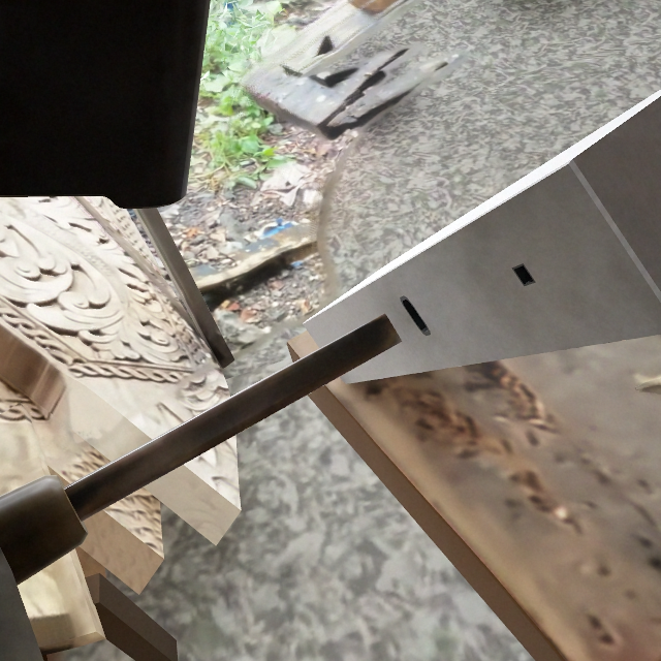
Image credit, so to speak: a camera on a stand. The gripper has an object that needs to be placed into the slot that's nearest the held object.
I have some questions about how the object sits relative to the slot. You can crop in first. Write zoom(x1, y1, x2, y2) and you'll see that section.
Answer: zoom(270, 250, 460, 440)
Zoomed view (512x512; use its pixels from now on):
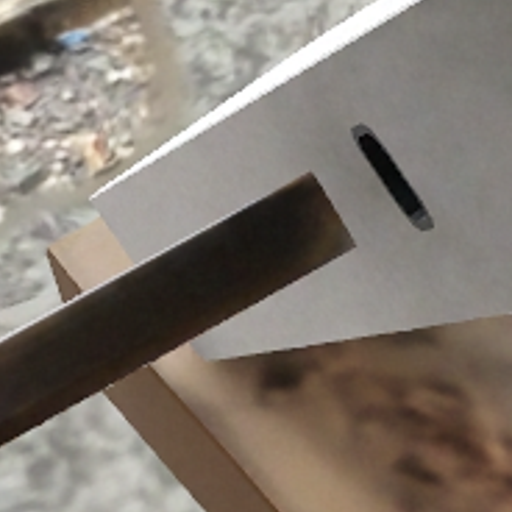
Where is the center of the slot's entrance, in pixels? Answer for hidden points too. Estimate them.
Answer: [392, 177]
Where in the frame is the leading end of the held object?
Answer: [333, 208]
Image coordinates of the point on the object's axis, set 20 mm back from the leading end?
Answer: [168, 300]
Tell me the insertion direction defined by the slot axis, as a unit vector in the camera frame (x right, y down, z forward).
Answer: [0.79, -0.56, 0.27]
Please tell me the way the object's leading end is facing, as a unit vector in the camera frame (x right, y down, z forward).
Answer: [0.83, -0.44, 0.35]
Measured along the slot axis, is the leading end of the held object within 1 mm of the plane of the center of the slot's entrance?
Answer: no
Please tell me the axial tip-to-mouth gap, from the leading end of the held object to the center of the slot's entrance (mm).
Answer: 7.5
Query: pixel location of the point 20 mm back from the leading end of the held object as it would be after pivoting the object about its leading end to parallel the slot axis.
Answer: [176, 324]
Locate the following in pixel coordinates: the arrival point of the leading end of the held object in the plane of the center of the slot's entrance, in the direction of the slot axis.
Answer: [390, 167]
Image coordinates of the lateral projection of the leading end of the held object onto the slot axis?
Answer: [336, 219]
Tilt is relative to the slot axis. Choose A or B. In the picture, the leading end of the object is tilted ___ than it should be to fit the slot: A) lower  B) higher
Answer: A
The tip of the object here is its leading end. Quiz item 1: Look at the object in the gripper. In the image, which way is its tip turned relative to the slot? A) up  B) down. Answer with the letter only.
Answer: B
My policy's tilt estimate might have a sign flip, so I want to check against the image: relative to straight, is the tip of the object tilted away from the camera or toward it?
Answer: The tip is tilted away from the camera.
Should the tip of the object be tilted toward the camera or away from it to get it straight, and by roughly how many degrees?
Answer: Toward the camera, 6°
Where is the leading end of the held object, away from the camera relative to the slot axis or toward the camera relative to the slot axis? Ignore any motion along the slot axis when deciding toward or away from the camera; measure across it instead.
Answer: toward
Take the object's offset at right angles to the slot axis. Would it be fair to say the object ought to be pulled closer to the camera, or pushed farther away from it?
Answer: pushed
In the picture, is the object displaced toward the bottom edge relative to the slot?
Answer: No
